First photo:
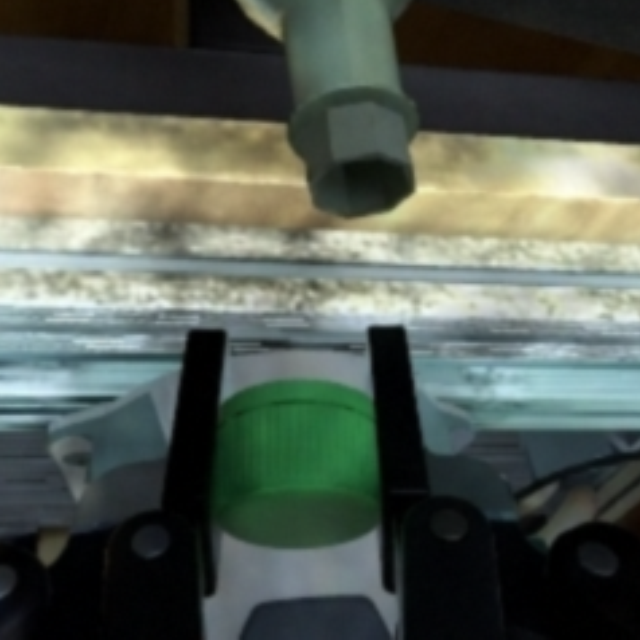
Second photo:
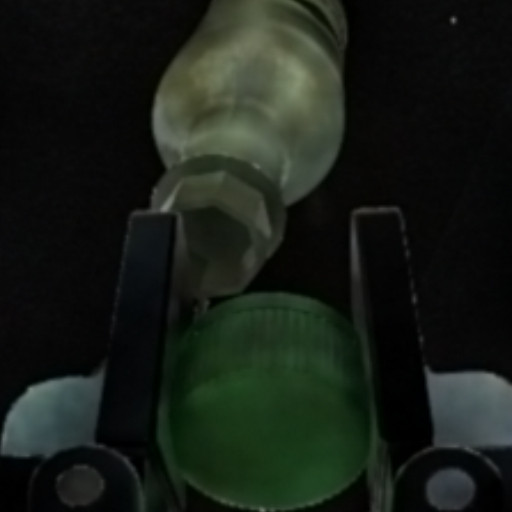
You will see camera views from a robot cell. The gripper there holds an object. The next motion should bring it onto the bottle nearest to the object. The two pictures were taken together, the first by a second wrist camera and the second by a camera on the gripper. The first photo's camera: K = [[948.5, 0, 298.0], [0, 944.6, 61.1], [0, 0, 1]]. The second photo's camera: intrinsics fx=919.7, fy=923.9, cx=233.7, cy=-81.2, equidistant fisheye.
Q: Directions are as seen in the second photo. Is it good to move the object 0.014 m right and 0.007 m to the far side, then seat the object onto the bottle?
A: No. That move goes the wrong way. Swing the object's back end 4° left, pivoting on its leading end. Shift the object 0.014 m left and 0.007 m to the far side. Then guide it straight on.
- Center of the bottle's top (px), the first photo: (362, 187)
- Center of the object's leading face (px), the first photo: (297, 418)
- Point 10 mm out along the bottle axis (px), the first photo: (369, 232)
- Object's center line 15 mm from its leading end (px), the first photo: (300, 516)
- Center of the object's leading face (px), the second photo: (272, 369)
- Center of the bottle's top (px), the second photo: (206, 249)
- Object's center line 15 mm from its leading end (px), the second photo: (269, 442)
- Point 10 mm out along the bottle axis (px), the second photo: (197, 277)
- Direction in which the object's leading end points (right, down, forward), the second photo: [0.06, -0.18, 0.98]
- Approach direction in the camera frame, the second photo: [0.13, -0.14, 0.98]
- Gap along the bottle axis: 0.041 m
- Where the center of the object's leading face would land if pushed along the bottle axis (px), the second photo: (293, 233)
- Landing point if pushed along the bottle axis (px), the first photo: (279, 203)
